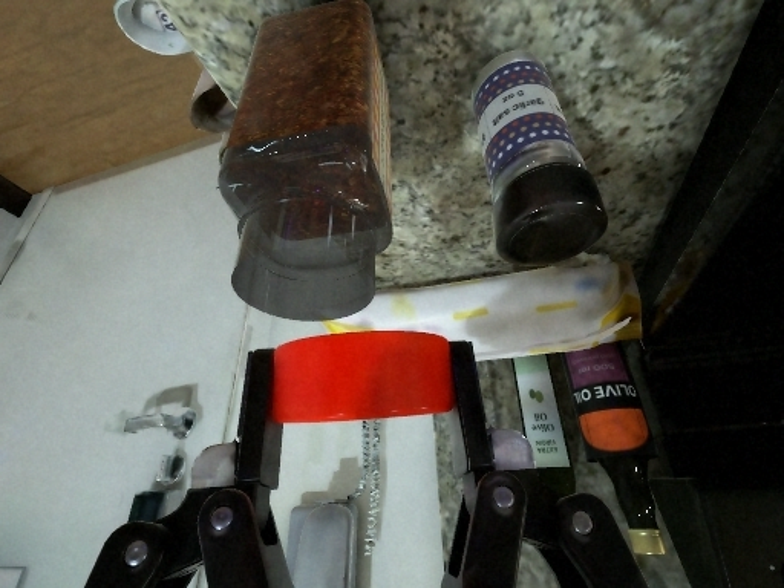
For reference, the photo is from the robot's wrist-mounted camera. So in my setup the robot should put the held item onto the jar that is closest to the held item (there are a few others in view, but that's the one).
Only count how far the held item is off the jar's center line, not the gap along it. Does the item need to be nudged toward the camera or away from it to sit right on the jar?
Away from it
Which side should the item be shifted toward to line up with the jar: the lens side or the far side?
the far side
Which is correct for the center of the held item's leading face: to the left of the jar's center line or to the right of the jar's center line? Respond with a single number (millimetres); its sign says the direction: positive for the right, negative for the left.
21
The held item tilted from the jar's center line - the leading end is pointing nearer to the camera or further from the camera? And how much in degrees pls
Nearer, 13.1°
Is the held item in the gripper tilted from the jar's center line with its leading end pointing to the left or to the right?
Left
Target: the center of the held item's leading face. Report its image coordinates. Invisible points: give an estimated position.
(362, 346)
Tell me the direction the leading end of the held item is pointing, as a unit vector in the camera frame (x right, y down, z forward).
[-0.05, -0.96, 0.28]
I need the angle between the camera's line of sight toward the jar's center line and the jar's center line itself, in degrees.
60.0°
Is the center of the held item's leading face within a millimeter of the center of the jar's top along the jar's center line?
No
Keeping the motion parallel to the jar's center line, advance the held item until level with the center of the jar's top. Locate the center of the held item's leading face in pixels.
(363, 287)
